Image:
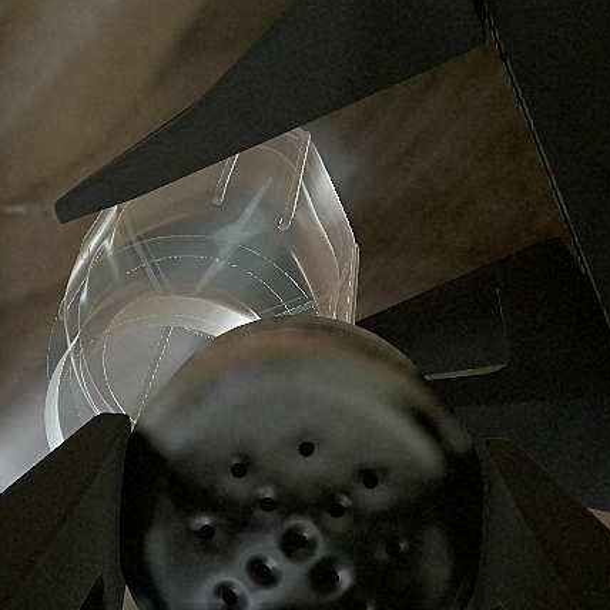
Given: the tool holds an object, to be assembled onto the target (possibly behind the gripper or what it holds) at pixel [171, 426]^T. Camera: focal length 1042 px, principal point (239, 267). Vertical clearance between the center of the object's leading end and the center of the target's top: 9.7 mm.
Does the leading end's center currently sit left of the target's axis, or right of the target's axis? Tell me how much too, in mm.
14.7 mm right
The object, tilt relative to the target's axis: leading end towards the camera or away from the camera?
away
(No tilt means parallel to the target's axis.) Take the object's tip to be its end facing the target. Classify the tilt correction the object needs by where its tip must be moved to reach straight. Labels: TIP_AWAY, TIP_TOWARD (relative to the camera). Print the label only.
TIP_TOWARD
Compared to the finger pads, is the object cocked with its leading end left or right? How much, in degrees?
0 deg
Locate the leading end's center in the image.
(297, 470)
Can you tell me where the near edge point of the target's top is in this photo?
(192, 305)
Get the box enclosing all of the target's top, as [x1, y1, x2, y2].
[44, 305, 299, 540]
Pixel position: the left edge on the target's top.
(44, 402)
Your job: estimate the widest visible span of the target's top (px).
260
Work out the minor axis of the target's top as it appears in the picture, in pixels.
231
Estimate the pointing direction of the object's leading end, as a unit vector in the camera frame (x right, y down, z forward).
[0.05, -0.09, 0.99]
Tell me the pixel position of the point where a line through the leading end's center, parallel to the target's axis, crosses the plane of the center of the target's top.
(299, 431)
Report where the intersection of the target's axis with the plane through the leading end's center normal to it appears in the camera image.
(158, 465)
